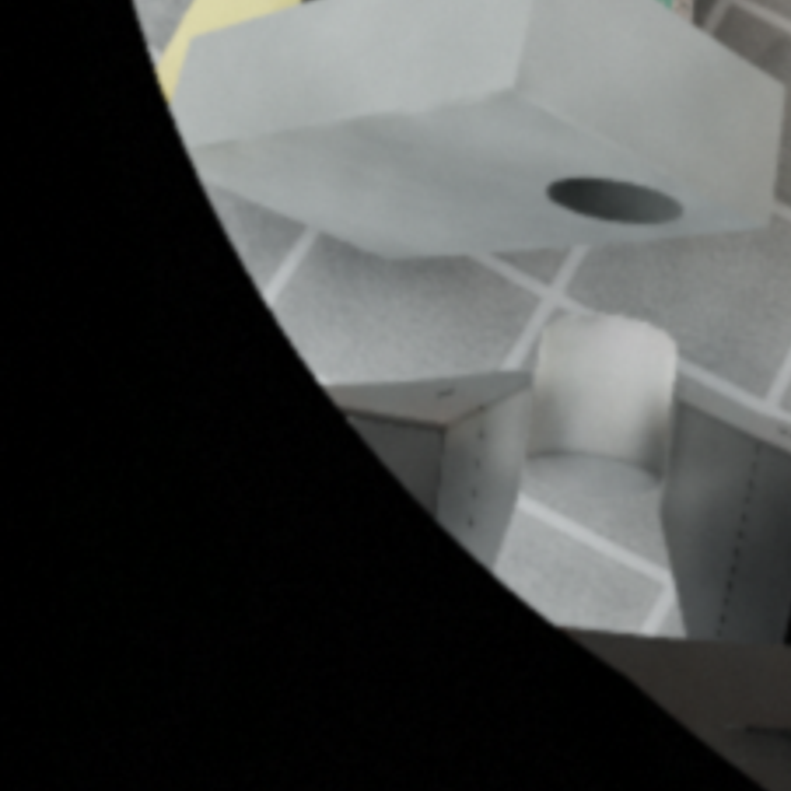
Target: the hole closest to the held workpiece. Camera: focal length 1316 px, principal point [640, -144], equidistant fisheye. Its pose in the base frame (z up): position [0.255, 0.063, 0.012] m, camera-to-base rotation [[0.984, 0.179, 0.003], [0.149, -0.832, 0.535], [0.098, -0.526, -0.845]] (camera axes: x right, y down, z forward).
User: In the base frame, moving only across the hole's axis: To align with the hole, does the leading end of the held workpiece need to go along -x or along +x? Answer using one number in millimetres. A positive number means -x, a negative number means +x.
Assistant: 2.7
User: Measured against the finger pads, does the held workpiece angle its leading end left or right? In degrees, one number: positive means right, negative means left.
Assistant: 2
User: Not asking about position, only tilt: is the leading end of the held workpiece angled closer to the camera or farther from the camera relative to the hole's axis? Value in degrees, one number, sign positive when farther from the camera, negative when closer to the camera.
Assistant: 13
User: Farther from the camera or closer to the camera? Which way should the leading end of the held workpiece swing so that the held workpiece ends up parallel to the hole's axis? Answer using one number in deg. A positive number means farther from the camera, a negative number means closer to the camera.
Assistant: -13
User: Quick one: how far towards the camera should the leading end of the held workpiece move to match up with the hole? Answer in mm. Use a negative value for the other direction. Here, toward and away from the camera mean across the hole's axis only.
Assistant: 0.0
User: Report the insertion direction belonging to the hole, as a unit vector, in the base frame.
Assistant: [0.00, 1.00, 0.00]
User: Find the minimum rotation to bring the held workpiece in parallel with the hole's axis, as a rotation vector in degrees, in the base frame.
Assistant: [13, 0, 0]
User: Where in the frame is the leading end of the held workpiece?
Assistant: [609, 342]
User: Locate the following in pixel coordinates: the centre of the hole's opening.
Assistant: [614, 202]
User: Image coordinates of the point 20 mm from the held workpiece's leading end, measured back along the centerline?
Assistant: [591, 469]
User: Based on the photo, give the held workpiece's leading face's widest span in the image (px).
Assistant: 135 px
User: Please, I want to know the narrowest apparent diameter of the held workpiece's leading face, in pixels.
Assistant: 54 px
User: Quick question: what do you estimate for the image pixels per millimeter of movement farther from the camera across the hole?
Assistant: 2.0
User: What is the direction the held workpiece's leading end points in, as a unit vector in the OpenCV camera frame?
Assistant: [0.11, -0.69, 0.72]
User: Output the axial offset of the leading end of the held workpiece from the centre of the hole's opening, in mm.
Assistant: 21.6 mm
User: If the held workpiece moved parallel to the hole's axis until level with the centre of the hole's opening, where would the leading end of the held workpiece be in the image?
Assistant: [632, 204]
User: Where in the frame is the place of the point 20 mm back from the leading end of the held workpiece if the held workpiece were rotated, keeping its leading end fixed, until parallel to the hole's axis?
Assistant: [587, 476]
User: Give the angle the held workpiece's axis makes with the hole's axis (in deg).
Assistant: 13 deg
